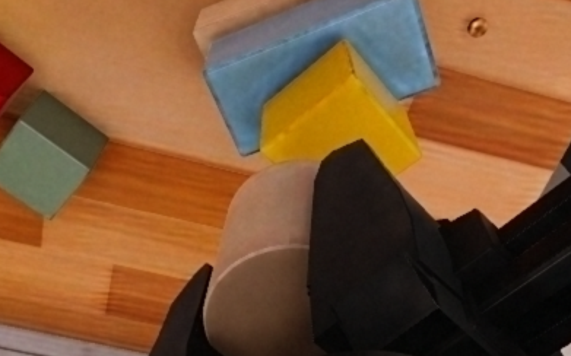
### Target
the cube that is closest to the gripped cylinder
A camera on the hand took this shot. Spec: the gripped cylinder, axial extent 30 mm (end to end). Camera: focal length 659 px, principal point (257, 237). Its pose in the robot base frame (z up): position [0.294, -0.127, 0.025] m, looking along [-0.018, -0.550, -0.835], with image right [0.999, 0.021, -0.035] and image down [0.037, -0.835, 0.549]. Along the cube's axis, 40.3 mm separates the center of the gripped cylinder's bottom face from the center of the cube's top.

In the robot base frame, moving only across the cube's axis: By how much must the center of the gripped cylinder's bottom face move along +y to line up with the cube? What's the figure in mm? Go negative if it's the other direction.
-4.2
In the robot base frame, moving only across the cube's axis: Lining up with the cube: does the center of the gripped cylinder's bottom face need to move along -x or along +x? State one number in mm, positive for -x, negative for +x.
-10.7
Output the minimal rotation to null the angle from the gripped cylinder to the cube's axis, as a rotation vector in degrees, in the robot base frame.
[2, 2, 0]
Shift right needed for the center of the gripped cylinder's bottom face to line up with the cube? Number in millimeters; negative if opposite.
9.8
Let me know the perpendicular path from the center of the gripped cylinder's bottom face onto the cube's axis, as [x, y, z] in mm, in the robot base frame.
[10.7, -4.2, 0.0]
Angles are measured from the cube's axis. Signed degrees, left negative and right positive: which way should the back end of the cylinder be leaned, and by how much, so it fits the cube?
+2°
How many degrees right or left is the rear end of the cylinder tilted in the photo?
2° left.
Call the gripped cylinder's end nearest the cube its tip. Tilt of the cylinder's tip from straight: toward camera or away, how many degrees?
Away, 2°
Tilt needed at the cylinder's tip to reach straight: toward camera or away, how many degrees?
Toward, 2°
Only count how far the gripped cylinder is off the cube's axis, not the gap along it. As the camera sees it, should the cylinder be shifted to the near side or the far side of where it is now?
the far side
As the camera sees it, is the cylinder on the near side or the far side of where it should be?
the near side
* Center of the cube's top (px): (341, 154)
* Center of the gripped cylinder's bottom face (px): (302, 226)
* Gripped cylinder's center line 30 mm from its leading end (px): (299, 325)
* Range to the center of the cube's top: 16.4 cm
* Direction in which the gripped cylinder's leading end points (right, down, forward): [0.08, -0.52, 0.85]
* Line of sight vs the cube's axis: 27°
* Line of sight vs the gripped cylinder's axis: 30°
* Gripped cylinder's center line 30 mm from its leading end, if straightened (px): (307, 331)
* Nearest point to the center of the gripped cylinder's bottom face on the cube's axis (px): (356, 246)
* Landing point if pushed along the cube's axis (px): (299, 137)
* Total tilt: 3°
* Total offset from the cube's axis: 11.4 mm
